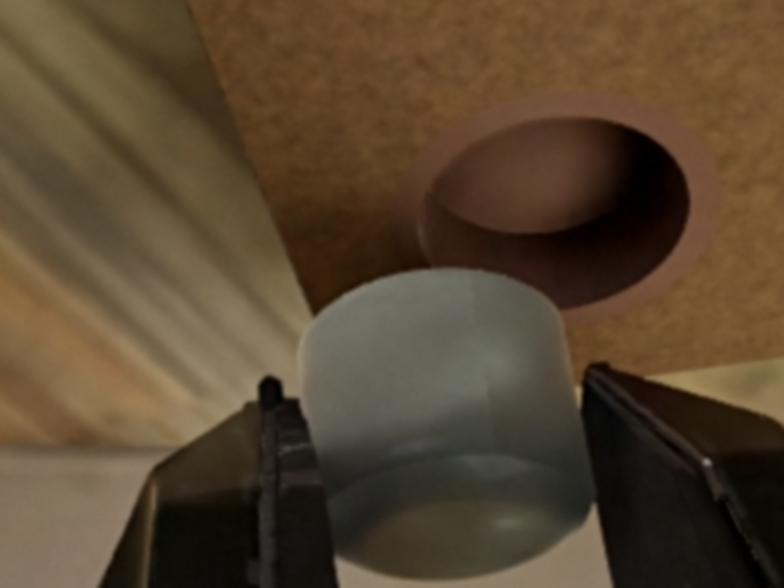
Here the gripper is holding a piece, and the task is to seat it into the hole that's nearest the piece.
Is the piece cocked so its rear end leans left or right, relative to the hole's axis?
Right
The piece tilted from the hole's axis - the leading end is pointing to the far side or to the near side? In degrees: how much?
Near side, 8 degrees
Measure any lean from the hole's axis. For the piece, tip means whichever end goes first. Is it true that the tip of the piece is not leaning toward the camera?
No
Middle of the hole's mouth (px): (551, 221)
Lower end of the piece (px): (429, 343)
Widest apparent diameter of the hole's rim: 274 px
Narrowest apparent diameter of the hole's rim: 192 px
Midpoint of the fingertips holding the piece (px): (431, 403)
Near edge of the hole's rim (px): (547, 117)
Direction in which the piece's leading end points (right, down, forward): [-0.04, -0.84, 0.55]
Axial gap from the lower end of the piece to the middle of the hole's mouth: 13.2 mm
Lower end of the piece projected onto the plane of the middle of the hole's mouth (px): (424, 232)
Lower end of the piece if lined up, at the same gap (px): (567, 333)
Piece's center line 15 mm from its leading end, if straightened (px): (436, 494)
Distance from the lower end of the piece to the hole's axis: 11.2 mm
